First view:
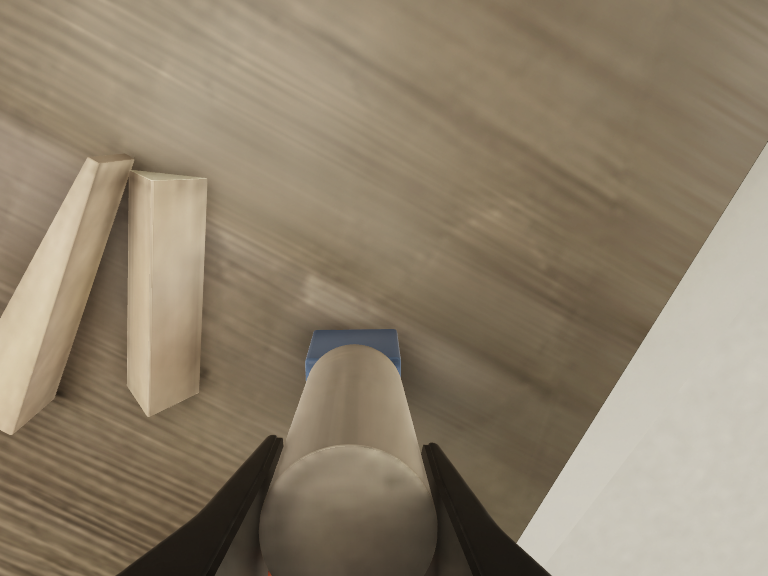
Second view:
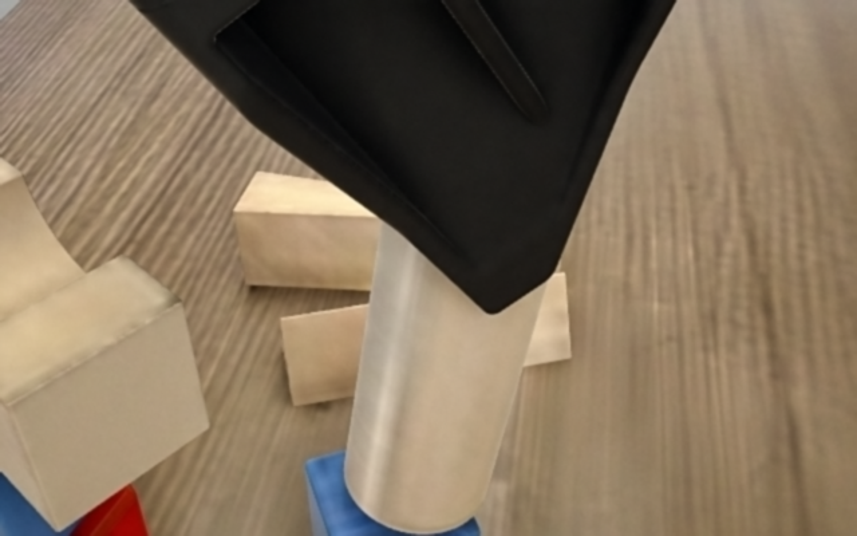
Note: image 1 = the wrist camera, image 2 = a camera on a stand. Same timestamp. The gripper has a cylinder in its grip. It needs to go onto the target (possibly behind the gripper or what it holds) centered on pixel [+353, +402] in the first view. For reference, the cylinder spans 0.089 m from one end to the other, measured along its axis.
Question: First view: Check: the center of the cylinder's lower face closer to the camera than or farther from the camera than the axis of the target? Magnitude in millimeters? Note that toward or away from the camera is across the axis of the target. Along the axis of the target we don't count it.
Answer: Closer, 5 mm
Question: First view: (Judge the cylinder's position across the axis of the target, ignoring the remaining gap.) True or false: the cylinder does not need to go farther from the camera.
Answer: False
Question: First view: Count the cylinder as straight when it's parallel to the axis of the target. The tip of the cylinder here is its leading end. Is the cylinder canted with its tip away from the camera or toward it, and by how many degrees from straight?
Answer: Tip away from the camera, 9°
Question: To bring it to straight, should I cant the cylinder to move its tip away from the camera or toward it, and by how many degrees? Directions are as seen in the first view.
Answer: Tip toward the camera, 9°
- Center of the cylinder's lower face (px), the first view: (354, 391)
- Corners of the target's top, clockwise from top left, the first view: (304, 359), (401, 358), (401, 444), (307, 446)
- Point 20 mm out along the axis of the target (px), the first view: (352, 433)
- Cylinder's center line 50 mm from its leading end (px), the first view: (351, 449)
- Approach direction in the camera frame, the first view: [-0.02, -0.25, 0.97]
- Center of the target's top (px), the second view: (390, 493)
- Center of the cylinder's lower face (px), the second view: (415, 474)
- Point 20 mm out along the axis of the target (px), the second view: (387, 428)
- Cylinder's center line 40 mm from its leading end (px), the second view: (448, 327)
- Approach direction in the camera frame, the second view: [0.00, 0.76, 0.65]
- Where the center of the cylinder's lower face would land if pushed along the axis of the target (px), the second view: (416, 487)
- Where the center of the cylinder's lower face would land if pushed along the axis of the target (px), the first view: (354, 386)
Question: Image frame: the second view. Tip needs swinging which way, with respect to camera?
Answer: Away from the camera.
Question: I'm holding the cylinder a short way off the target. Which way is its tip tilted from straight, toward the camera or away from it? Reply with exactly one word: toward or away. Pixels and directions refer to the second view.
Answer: toward
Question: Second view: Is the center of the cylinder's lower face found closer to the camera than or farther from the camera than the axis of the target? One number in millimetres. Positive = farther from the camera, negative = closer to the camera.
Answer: 1
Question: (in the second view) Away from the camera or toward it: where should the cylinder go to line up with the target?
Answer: Toward it
